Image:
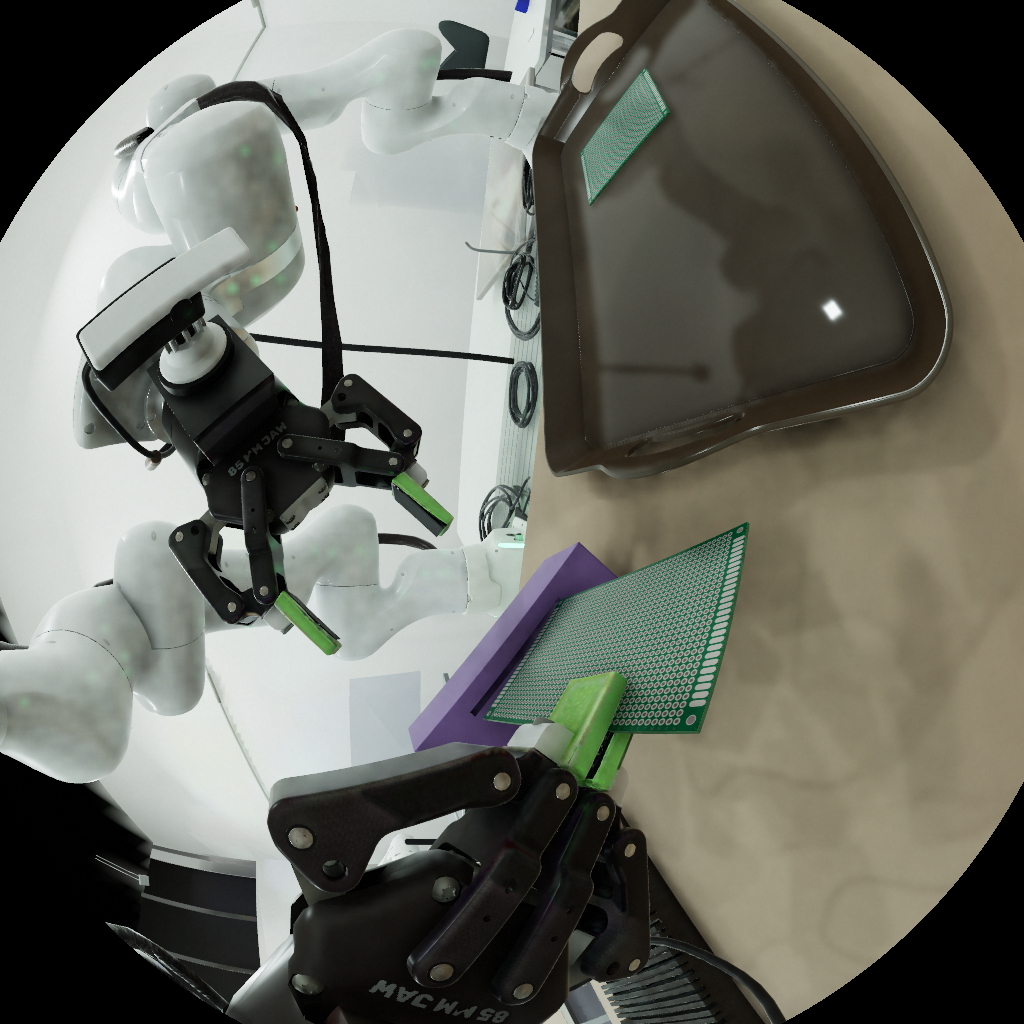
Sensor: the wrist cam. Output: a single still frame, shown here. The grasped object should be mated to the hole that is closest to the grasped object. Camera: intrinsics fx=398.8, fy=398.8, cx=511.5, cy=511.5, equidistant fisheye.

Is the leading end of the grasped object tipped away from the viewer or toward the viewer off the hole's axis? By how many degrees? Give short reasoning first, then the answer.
If it were straight, the grasped object would be seen about 20° from end-on
It's seen about 31° from end-on
Its tail end leans 31 - 20 = 11° away from the viewer, so its leading end points toward the viewer
Answer: toward, 11°

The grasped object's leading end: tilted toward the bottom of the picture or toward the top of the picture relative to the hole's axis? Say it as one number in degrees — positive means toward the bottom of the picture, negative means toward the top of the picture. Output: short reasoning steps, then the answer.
Leading end at (525, 656)
50 mm back along its center line: (587, 645)
If it were straight, that would be at (567, 659)
The difference has a component of 16.3 px toward the top of the picture
At about 2.41 px/mm, that's 16.3 / 2.41 = 6.8 mm
Its tail end leans asin(6.8 / 50) = 8° that way, so its leading end points toward the bottom of the picture
Answer: 8
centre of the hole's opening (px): (518, 655)
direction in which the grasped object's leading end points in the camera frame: [-0.48, 0.39, 0.79]
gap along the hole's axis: 11.5 mm
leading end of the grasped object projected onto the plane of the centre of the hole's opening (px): (518, 655)
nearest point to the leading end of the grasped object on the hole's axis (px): (525, 656)
